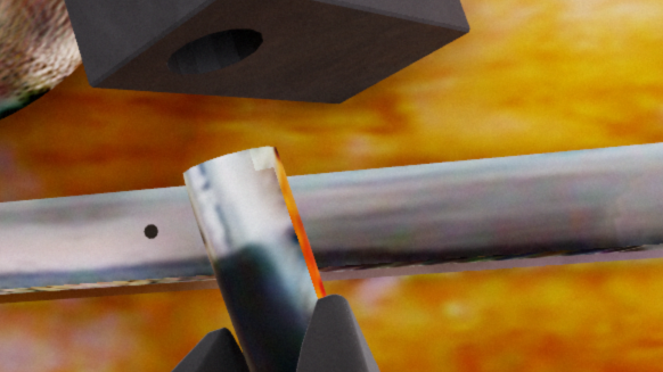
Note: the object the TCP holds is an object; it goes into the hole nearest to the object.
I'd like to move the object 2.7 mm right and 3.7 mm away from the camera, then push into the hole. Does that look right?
No. Tilt the object's back end 5° towards the camera, pivoting on its leading end. Then make that move, and guide it straight in.
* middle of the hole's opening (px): [215, 52]
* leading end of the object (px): [229, 160]
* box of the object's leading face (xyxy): [182, 143, 275, 176]
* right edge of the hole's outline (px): [263, 37]
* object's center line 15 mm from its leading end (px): [263, 264]
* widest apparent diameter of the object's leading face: 97 px
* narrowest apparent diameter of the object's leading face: 16 px
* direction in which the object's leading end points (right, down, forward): [-0.31, -0.95, 0.06]
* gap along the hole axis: 16.6 mm
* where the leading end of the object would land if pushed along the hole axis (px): [194, 48]
